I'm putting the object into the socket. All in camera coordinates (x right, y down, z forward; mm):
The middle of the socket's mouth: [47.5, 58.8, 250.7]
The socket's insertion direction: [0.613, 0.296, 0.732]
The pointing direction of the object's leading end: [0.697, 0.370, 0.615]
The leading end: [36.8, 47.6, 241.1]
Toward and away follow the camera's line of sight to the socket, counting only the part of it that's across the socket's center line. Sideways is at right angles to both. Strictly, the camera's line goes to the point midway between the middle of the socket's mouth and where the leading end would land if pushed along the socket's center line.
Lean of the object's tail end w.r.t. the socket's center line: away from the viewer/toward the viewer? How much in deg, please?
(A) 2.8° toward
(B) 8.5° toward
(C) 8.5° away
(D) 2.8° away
C
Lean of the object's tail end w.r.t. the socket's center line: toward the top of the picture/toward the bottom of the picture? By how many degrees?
Up, 3.8°
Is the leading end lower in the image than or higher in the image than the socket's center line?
Higher
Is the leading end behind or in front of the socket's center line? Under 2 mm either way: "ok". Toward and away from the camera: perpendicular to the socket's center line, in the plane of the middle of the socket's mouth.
Behind
